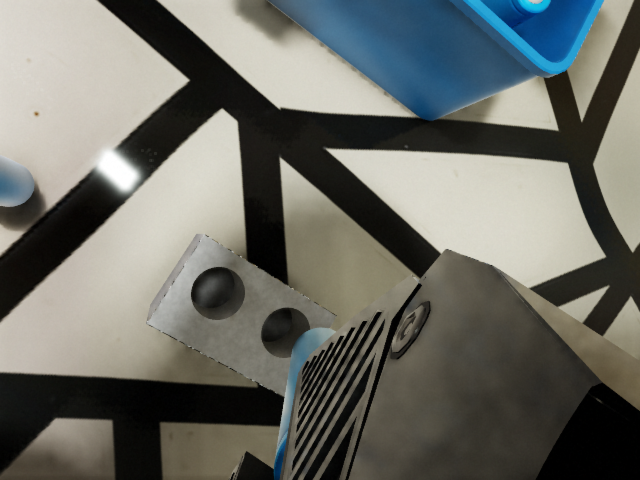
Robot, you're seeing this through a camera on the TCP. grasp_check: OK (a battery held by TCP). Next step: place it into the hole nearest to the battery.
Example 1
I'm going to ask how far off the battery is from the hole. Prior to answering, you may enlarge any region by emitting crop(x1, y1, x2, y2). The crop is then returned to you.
crop(220, 280, 390, 450)
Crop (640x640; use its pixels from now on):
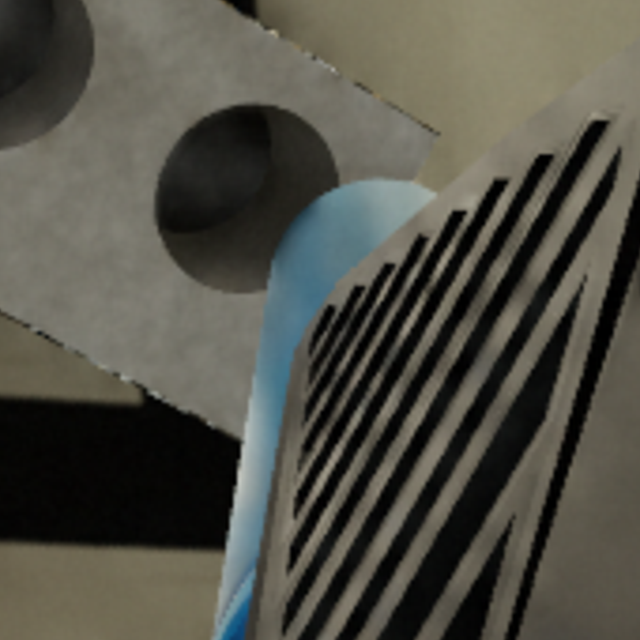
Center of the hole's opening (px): [249, 198]
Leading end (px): [380, 286]
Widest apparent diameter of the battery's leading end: 222 px
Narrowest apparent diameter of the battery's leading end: 218 px
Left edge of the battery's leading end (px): [269, 285]
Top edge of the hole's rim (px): [248, 103]
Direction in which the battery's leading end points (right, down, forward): [-0.02, -0.05, 1.00]
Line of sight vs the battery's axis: 17°
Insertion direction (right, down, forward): [-0.32, -0.01, 0.95]
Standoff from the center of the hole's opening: 35.5 mm
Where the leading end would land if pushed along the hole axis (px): [269, 198]
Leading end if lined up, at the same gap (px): [355, 287]
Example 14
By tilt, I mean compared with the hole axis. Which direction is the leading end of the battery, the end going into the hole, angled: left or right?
right
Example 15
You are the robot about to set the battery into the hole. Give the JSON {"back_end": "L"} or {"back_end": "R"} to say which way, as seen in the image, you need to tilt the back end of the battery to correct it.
{"back_end": "R"}
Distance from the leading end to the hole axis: 2.2 mm
